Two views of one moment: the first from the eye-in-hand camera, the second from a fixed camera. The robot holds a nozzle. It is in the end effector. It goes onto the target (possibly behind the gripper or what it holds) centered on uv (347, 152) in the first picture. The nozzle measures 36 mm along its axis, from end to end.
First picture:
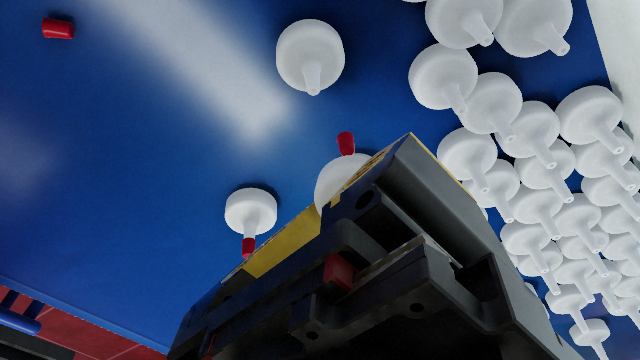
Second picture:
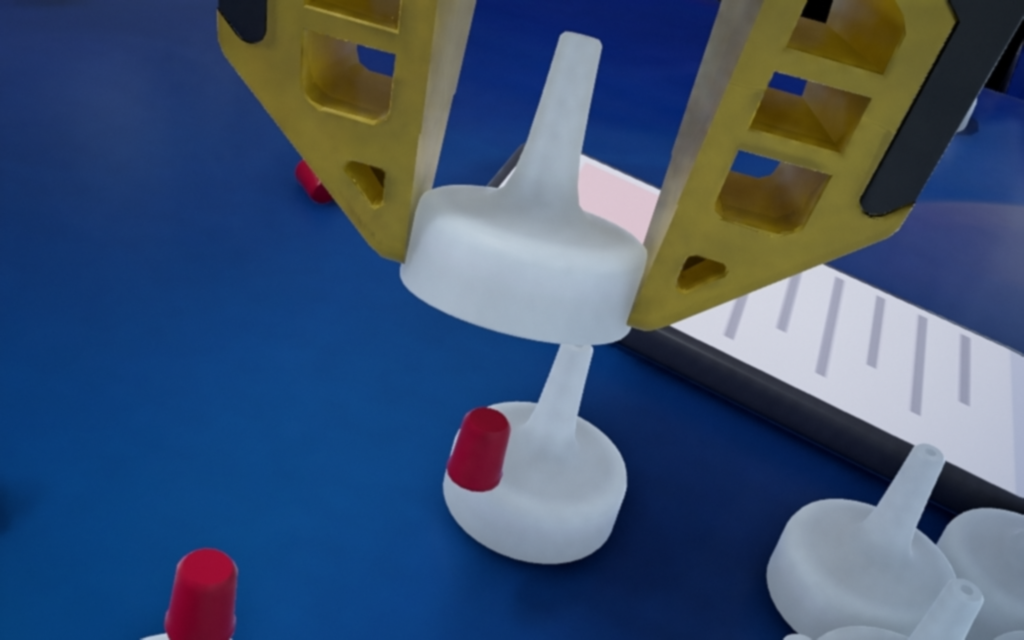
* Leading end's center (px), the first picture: (354, 187)
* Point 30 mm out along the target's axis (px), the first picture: (355, 197)
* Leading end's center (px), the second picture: (515, 298)
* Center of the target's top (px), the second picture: (488, 419)
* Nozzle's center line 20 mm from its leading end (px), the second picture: (551, 157)
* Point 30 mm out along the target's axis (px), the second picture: (537, 246)
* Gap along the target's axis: 22.2 mm
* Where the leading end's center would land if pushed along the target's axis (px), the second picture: (480, 424)
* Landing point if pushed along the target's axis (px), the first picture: (348, 155)
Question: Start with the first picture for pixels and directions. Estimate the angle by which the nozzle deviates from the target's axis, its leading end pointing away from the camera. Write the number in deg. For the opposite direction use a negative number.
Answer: 12
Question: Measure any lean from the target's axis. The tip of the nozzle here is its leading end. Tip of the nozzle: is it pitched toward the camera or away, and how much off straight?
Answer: Away, 12°
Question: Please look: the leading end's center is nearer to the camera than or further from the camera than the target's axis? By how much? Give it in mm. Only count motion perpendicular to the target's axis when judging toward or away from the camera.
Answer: 1.9 mm further
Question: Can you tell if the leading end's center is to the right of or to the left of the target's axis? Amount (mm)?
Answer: 0.1 mm right
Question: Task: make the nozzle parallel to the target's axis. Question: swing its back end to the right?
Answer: Yes
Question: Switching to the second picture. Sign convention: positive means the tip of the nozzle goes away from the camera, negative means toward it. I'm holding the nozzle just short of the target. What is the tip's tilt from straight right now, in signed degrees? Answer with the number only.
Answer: -15
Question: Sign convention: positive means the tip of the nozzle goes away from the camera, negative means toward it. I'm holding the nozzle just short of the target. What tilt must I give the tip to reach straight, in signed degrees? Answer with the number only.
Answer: 15
